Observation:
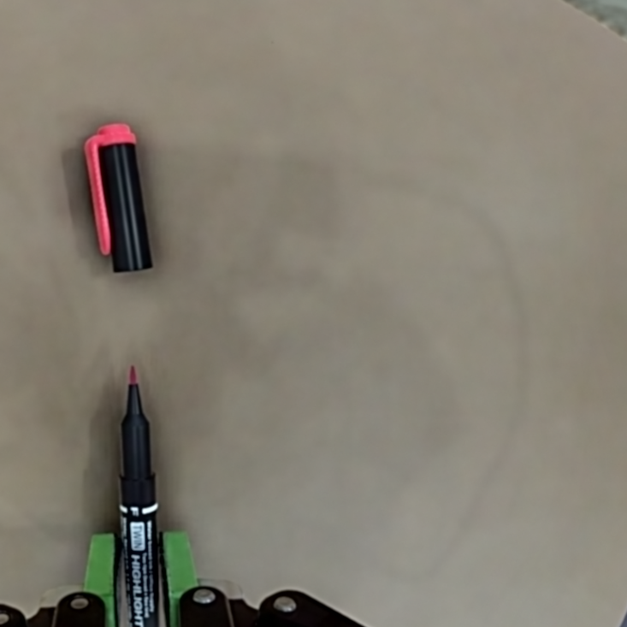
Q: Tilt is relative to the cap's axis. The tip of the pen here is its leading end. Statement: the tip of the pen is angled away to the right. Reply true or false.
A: true
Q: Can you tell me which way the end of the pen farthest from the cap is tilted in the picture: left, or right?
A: Left
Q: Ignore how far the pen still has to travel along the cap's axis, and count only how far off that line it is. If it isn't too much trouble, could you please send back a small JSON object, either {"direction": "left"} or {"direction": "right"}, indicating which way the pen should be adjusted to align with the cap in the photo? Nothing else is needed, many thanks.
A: {"direction": "right"}
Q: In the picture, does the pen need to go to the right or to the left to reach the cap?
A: It needs to go to the right.
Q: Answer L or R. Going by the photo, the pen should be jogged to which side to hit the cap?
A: R
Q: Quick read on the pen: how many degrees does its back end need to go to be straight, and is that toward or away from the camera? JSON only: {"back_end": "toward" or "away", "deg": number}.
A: {"back_end": "away", "deg": 7}
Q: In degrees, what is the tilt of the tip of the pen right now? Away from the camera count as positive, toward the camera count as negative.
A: +7°
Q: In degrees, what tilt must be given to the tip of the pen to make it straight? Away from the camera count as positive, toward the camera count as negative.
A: -7°
